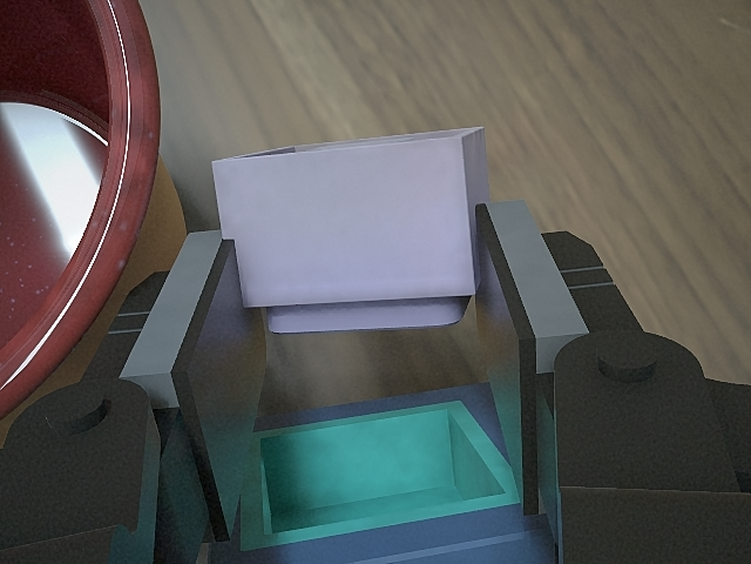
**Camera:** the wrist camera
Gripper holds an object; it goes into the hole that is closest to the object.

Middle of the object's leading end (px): (379, 306)
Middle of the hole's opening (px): (369, 462)
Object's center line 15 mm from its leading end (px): (368, 204)
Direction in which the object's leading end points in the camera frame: [0.11, 0.97, 0.20]
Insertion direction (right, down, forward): [0.10, 0.97, 0.21]
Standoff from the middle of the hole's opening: 24 mm
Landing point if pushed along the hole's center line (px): (395, 459)
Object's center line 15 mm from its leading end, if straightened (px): (368, 204)
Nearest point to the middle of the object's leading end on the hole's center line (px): (352, 310)
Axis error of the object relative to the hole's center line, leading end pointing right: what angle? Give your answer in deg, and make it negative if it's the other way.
0
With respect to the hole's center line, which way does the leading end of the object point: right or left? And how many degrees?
0°
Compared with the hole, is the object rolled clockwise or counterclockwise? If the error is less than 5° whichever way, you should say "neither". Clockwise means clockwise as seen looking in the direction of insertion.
Clockwise
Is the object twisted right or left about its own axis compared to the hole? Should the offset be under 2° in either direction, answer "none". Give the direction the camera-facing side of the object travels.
Left
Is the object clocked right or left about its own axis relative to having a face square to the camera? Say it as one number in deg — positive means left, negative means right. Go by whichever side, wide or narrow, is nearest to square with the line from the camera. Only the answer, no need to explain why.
13
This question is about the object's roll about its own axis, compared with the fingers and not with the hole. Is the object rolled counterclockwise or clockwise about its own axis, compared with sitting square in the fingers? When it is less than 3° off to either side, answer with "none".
Clockwise
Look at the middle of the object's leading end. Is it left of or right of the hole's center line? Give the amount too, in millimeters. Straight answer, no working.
4 mm right
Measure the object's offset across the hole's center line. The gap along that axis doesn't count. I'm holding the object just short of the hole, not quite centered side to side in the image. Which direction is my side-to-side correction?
Leftward.
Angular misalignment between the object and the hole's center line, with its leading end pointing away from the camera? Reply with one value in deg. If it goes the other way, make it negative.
-1
